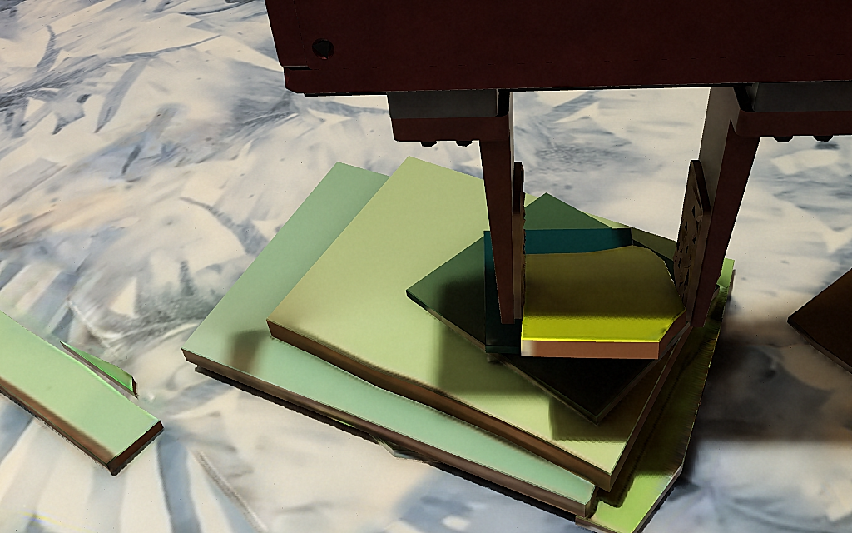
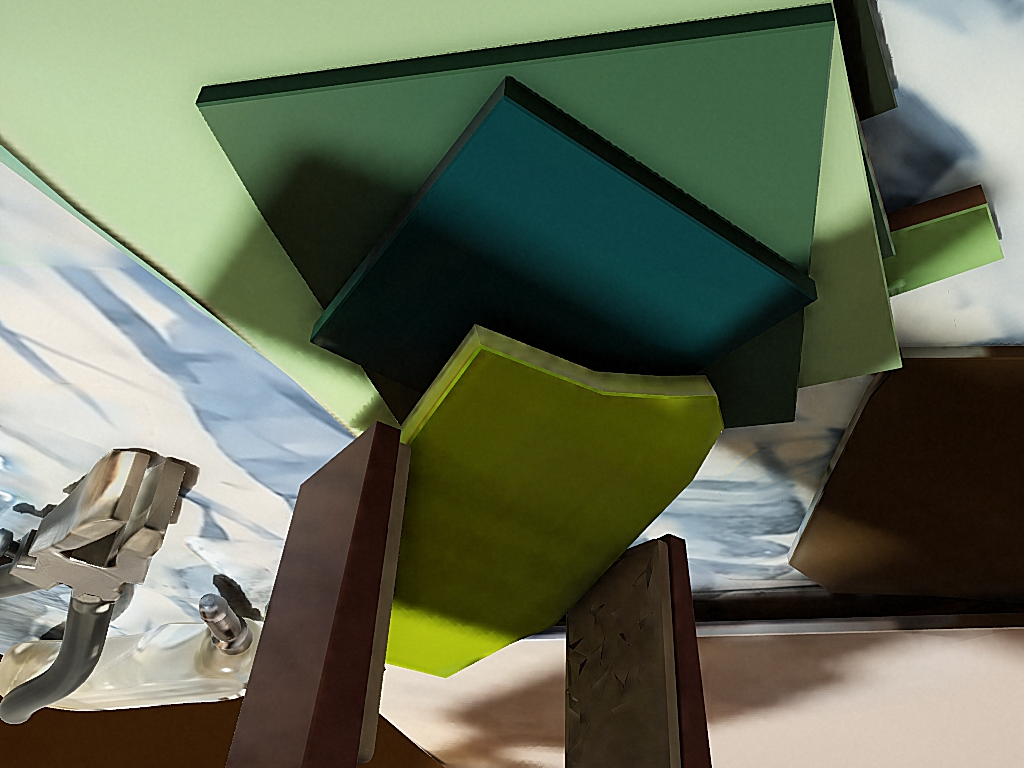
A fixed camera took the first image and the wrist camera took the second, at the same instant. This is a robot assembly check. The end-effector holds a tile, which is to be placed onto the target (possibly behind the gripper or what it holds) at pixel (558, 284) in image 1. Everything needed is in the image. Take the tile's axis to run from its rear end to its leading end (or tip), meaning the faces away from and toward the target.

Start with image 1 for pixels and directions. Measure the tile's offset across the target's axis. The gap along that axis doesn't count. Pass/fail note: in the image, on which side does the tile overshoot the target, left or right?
Right
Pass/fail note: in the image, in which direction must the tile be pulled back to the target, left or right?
Left
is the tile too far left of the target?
no
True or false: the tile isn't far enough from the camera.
True
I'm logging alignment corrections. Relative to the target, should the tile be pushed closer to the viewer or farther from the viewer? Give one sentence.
It should be pushed farther from the viewer.
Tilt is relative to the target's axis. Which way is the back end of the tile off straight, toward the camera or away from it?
Away from the camera, by 22°.
